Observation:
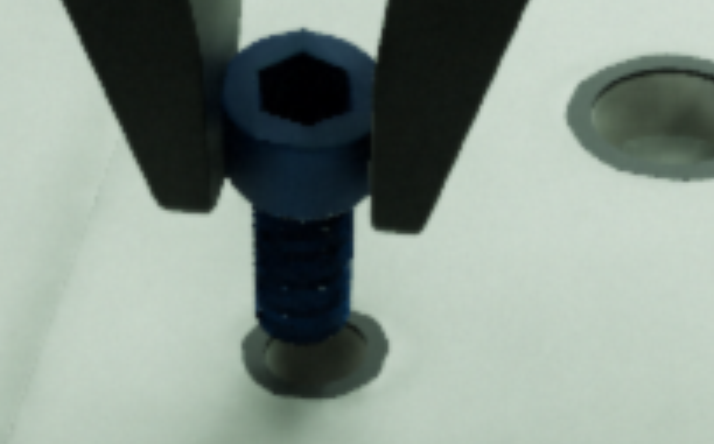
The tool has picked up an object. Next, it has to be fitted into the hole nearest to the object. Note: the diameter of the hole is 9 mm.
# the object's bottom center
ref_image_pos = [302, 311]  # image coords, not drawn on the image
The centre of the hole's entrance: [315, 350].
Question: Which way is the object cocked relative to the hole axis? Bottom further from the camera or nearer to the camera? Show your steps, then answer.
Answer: If it were straight, the object would be seen about 49° from end-on
It's seen about 37° from end-on
Its back end leans 49 - 37 = 12° nearer to the camera, so its bottom points further from the camera
So: further

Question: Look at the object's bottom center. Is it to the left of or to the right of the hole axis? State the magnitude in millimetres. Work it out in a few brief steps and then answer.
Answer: Bottom at [302, 311], hole at [315, 350]
Gap along the axis ≈ 5.2 mm
Pushed straight in, it lands at [307, 355]
Its miss has a component of 8.4 px to the left
Scale that way ≈ 11.46 px/mm
Offset = 8.4 / 11.46 = 0.7 mm
So: 0.7 mm left

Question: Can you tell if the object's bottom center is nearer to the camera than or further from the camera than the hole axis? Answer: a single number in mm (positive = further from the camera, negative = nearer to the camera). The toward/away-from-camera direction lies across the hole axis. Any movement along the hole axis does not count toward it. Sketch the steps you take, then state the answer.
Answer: Bottom at [302, 311], hole at [315, 350]
Gap along the axis ≈ 5.2 mm
Pushed straight in, it lands at [307, 355]
Its miss has a component of 4.6 px nearer to the camera
Scale that way ≈ 7.52 px/mm
Offset = 4.6 / 7.52 = 0.6 mm
So: -0.6

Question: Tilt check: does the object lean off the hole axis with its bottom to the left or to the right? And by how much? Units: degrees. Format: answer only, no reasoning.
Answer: 4° left

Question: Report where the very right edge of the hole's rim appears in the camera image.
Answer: [367, 344]

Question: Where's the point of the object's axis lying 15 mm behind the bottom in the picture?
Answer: [303, 200]

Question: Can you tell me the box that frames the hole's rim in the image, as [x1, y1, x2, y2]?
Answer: [264, 316, 367, 384]

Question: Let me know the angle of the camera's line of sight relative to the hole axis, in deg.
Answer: 48

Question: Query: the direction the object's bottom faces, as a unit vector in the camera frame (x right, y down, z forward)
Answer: [-0.15, 0.58, 0.80]

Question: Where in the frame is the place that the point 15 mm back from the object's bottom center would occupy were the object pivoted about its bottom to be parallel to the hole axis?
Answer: [287, 172]

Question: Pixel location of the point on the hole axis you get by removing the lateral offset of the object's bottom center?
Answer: [310, 305]
